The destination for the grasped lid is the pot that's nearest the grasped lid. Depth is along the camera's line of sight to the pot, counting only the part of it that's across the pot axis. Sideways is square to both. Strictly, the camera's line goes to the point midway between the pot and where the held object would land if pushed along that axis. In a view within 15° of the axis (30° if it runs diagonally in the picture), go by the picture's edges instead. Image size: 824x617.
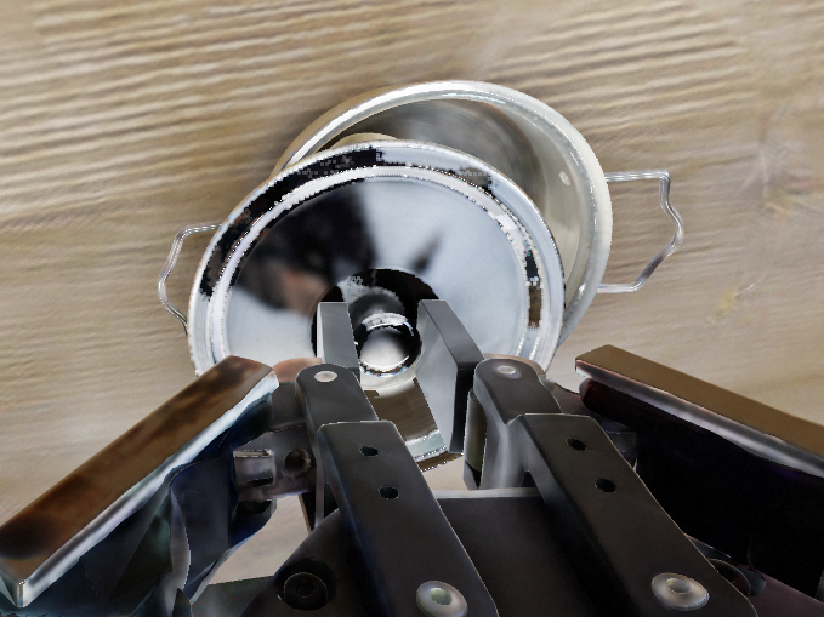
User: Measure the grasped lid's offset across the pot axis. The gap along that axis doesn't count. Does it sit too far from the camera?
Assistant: Yes.
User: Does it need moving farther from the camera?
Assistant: No.
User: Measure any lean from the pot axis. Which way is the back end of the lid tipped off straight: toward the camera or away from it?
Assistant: The back end is tipped toward the camera.
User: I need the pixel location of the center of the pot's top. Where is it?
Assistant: (427, 270)
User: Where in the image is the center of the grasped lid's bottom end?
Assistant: (374, 323)
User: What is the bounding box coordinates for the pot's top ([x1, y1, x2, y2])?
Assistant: [243, 81, 611, 415]
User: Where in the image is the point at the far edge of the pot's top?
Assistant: (494, 395)
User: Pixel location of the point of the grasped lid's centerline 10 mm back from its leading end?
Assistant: (382, 341)
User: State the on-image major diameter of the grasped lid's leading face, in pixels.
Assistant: 322
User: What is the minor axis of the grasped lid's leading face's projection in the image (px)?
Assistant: 280
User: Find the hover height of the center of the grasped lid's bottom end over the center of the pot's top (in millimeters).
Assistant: 6.1
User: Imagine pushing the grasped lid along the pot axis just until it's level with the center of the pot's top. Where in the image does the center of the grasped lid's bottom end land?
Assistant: (369, 312)
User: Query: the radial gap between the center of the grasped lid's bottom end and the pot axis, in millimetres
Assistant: 19.3
